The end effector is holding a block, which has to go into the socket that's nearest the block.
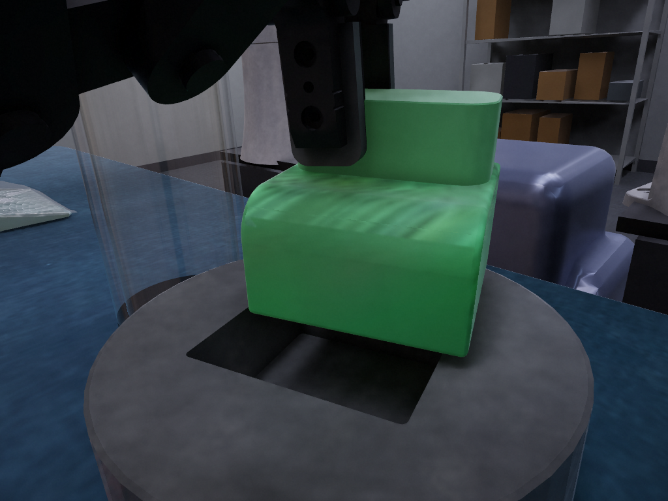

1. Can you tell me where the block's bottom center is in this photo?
x=378, y=285
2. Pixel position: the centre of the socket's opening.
x=336, y=327
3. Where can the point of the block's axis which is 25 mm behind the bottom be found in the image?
x=380, y=215
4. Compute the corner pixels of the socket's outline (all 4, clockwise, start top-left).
x=183, y=355, x=296, y=271, x=468, y=303, x=406, y=426
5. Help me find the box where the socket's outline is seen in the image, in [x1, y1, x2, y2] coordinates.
[183, 271, 468, 426]
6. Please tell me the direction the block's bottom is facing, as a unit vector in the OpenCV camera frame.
[0.02, 0.91, 0.42]
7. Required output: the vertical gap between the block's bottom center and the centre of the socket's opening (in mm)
5.8
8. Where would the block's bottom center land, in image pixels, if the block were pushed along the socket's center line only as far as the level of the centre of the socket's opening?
x=378, y=301
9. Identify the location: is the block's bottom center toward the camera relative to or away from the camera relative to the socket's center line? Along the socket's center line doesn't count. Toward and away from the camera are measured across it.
Away
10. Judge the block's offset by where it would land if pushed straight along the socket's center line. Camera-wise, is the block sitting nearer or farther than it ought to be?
farther
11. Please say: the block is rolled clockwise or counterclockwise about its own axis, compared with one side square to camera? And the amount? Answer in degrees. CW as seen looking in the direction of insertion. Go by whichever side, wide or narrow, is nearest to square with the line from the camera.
15.6° clockwise
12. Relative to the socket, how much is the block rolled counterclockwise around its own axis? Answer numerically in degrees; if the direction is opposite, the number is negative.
+5.9
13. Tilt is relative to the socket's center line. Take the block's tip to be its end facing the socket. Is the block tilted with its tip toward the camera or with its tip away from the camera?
It's tilted 2.9° with its tip away from the camera.
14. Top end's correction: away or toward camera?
away
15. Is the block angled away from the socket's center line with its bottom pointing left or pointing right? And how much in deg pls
1.5° left
